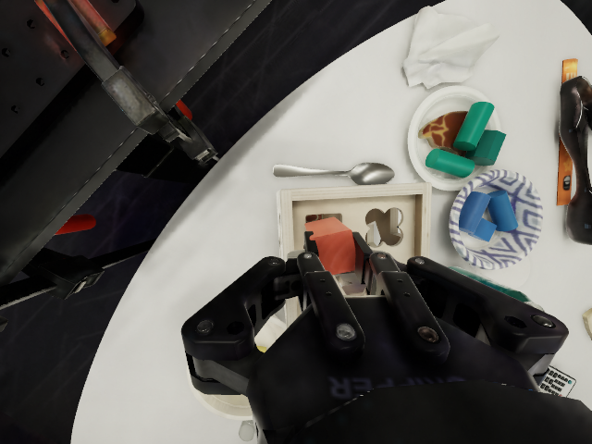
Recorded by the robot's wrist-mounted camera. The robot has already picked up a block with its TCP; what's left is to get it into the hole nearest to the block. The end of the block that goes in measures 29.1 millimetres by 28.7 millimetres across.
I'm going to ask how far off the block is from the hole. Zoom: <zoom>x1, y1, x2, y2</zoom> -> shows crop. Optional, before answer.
<zoom>280, 180, 380, 280</zoom>
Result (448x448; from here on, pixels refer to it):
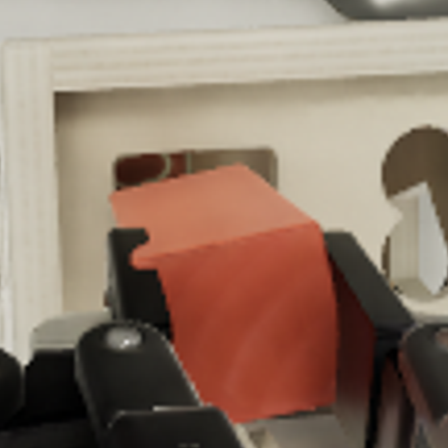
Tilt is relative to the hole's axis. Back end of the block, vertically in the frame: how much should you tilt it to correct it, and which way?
2.7°, up
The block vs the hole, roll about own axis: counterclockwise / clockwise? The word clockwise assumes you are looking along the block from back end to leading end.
Counterclockwise
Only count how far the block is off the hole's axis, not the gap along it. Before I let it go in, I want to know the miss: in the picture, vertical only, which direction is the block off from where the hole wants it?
Down
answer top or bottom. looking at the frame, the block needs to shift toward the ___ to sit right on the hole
top
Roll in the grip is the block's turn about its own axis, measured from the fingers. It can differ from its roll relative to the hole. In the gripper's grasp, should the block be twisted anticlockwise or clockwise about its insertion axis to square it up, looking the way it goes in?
Clockwise
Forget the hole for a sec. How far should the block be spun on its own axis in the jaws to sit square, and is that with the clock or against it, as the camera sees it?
13.3 degrees with the clock
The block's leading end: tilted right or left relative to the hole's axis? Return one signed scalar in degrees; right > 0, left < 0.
5.3
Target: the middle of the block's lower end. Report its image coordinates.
x=190, y=243
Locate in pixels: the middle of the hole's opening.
x=197, y=233
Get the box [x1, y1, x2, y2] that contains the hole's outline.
[112, 146, 278, 319]
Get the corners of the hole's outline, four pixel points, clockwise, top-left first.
x=112, y=155, x=275, y=146, x=278, y=308, x=119, y=319
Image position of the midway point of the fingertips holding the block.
x=223, y=278
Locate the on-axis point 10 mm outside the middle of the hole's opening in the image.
x=208, y=241
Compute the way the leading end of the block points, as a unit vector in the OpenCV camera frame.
[-0.01, -0.16, 0.99]
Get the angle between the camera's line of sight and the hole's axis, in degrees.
16.3
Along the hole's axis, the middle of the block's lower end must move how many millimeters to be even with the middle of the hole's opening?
Hard to tell at this size: about 0 to 9 mm. A closer look would settle it.
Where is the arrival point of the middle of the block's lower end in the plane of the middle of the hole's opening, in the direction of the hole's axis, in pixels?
x=188, y=241
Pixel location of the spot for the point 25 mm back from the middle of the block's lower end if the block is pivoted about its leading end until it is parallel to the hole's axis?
x=220, y=266
